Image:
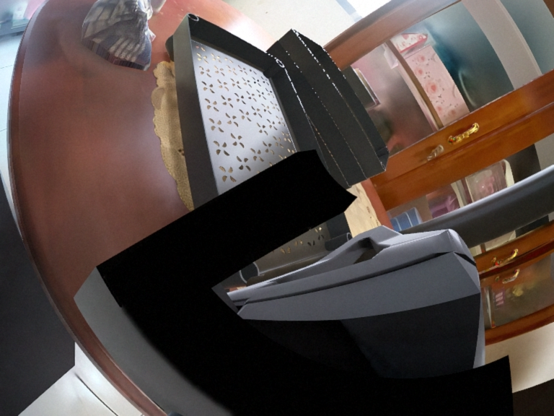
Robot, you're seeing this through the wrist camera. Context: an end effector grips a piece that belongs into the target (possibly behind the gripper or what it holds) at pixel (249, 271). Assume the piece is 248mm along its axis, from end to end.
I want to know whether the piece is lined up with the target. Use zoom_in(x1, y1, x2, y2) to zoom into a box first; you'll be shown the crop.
zoom_in(200, 230, 300, 330)
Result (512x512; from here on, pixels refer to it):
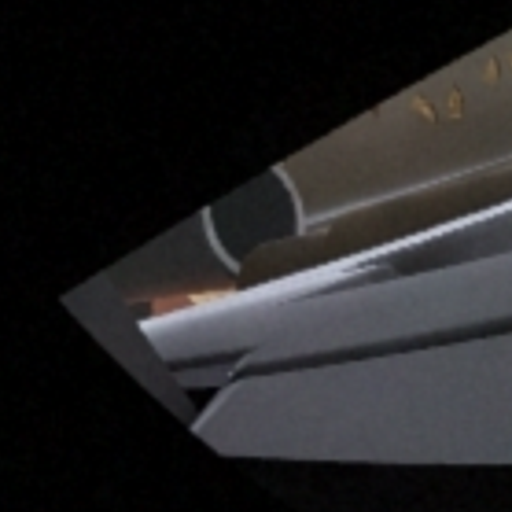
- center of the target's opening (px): (254, 215)
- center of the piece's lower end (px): (275, 294)
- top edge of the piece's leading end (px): (262, 243)
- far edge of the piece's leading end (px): (312, 284)
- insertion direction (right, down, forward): [-0.71, 0.36, 0.60]
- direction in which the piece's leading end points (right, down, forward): [-0.72, 0.35, 0.60]
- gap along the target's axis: 1 mm
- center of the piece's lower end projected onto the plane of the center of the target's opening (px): (268, 295)
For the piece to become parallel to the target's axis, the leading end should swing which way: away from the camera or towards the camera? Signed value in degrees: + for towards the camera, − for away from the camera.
0
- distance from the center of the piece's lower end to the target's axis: 11 mm
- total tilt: 1 deg
